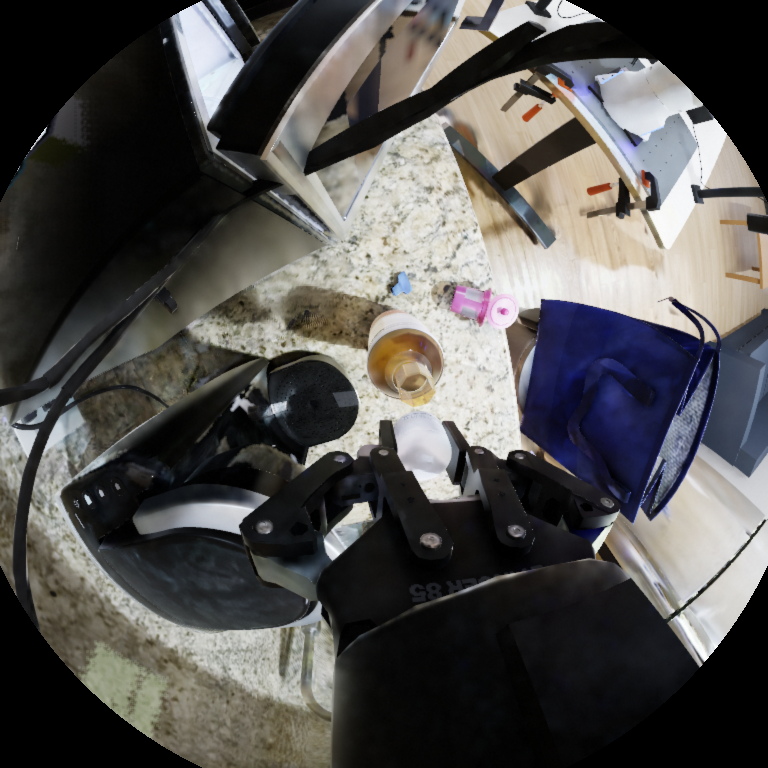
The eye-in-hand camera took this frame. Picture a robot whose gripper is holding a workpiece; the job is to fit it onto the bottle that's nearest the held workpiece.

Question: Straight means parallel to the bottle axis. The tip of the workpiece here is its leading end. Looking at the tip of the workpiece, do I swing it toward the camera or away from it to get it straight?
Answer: Toward
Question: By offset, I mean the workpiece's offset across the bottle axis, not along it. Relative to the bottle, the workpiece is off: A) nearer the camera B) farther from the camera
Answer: B
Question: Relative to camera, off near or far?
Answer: Far
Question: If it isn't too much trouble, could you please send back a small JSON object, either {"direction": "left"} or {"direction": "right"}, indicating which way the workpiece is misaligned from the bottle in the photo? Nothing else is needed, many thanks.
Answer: {"direction": "left"}
